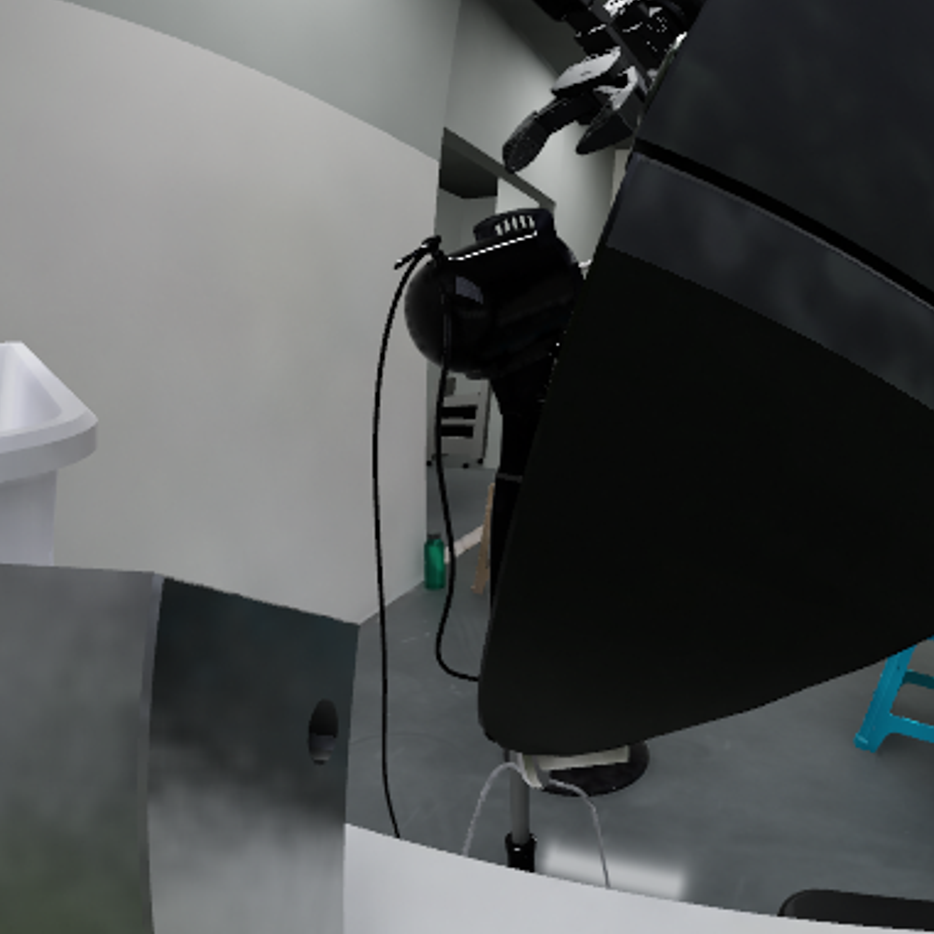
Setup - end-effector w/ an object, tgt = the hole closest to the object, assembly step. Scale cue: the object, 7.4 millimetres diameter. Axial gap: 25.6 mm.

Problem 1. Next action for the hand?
Tilt the object's back end 12° toward the bottom of the picture and 8° further from the camera, pivoting on its leading end. Move the object 4.4 mm further from the camera. Then guide it straight in.
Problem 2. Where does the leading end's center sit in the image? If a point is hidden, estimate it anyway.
(523, 754)
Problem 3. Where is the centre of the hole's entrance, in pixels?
(323, 731)
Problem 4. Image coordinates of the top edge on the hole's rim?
(327, 698)
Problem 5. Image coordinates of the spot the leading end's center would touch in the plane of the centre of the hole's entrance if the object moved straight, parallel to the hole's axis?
(307, 726)
